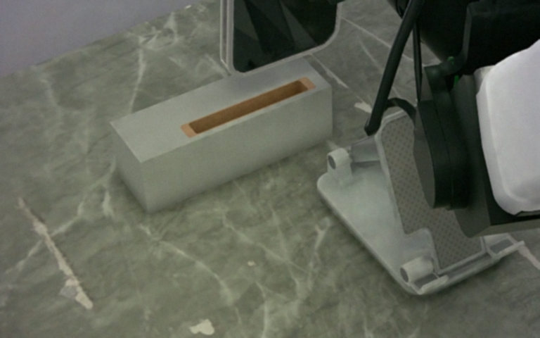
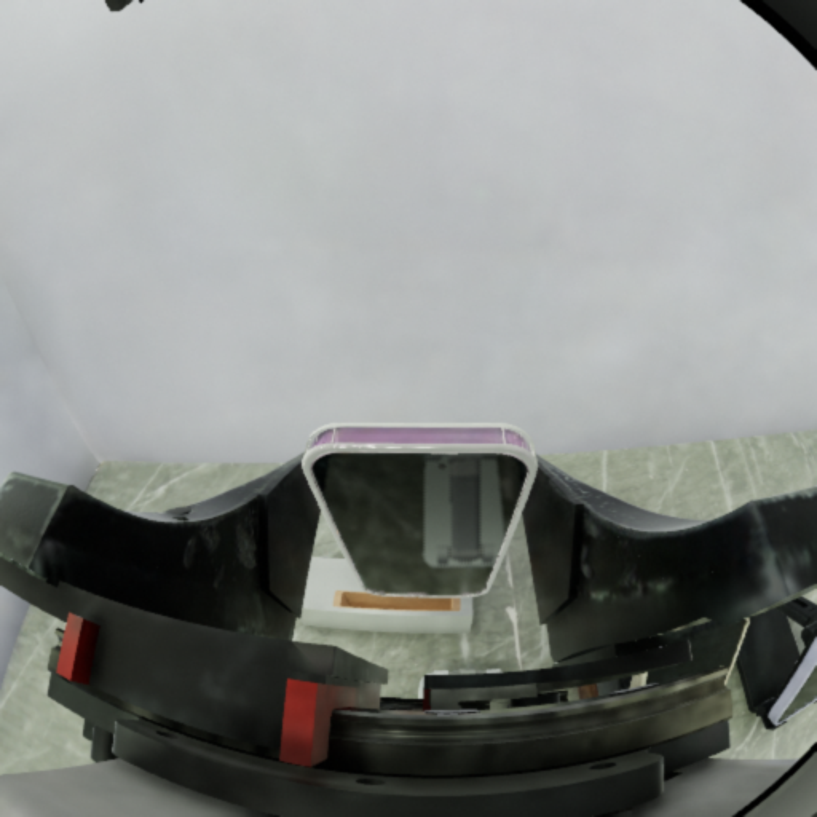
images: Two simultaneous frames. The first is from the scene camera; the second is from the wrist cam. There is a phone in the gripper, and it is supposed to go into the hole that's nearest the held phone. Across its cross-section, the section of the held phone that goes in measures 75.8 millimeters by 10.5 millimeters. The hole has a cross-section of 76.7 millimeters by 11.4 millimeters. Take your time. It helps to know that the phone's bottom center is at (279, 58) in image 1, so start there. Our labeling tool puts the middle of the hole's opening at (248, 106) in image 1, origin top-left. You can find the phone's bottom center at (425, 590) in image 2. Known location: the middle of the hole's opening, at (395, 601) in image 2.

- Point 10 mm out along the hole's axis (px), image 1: (248, 93)
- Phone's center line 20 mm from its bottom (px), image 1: (281, 32)
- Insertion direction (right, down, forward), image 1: [0.04, 0.74, 0.67]
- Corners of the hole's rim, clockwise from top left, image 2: (342, 591), (452, 594), (452, 610), (340, 606)
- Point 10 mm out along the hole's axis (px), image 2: (394, 596)
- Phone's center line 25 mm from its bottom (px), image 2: (424, 577)
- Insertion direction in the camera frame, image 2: [0.08, 0.75, 0.65]
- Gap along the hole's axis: 28 mm
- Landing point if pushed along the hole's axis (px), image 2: (426, 605)
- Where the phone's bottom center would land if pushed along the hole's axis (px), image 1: (281, 96)
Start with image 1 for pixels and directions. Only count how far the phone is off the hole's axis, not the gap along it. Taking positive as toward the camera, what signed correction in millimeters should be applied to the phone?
+8 mm
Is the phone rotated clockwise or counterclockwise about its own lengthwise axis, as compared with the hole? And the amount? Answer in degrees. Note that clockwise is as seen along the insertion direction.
0°
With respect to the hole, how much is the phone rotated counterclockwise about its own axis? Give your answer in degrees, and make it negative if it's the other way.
0
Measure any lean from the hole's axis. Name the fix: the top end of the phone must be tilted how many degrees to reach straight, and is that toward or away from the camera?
4 degrees away from the camera
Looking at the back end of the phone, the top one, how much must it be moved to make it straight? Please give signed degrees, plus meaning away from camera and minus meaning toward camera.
+4°
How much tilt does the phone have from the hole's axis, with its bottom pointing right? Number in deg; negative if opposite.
-4
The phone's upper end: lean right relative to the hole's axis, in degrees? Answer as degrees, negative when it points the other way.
4
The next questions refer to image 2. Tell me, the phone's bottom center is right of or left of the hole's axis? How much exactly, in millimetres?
20 mm right
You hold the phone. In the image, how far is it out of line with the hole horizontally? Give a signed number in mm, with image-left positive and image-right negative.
-20 mm
